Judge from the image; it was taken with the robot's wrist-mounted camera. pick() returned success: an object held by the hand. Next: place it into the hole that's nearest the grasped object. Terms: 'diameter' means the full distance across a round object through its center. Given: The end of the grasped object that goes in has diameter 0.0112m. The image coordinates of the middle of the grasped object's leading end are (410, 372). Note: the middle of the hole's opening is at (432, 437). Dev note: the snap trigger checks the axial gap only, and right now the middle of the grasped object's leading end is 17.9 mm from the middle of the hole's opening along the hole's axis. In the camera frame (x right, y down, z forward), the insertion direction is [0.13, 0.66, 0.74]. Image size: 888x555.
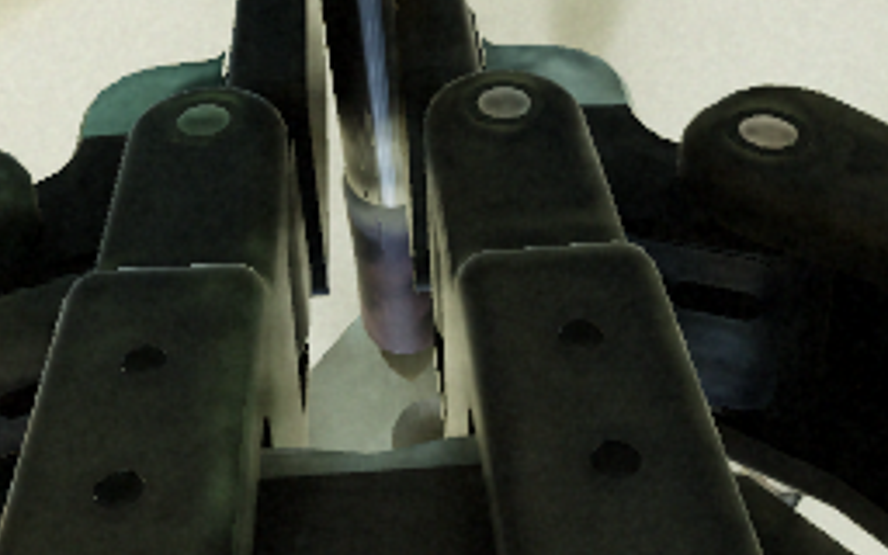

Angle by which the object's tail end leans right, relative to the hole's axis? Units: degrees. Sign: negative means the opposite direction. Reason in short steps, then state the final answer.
Leading end at (410, 372)
50 mm back along its center line: (392, 161)
If it were straight, that would be at (356, 168)
The difference has a component of 36.7 px right
At about 9.22 px/mm, that's 36.7 / 9.22 = 4.0 mm
Its tail end leans asin(4.0 / 50) = 5° that way, so its leading end points left
Answer: 5

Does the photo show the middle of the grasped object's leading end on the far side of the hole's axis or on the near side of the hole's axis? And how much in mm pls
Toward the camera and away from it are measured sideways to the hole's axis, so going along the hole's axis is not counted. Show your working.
Leading end at (410, 372), hole at (432, 437)
Gap along the axis ≈ 17.9 mm
Pushed straight in, it lands at (424, 427)
Its miss has a component of 11.4 px to the far side
Scale that way ≈ 6.69 px/mm
Offset = 11.4 / 6.69 = 1.7 mm
Answer: Far side, 1.7 mm

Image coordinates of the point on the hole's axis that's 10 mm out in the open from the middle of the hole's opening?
(425, 407)

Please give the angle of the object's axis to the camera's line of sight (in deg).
26°

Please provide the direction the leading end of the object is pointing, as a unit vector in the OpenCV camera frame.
[0.05, 0.67, 0.74]

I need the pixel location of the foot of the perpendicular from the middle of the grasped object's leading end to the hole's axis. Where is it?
(418, 382)

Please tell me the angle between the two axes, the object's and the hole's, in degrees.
5°
